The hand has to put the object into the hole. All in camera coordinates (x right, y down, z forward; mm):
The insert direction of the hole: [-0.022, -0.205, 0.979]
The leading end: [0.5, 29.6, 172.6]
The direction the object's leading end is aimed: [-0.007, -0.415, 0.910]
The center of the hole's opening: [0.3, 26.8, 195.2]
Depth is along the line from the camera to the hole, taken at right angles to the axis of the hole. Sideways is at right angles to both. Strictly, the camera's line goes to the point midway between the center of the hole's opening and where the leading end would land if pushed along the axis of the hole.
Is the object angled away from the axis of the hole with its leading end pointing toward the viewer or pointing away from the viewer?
toward
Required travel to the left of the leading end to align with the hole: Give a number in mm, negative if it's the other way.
-0.2
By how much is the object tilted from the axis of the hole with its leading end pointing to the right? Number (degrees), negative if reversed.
1.6
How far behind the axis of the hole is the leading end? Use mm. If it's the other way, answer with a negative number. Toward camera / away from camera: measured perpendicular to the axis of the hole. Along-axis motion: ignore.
-1.9
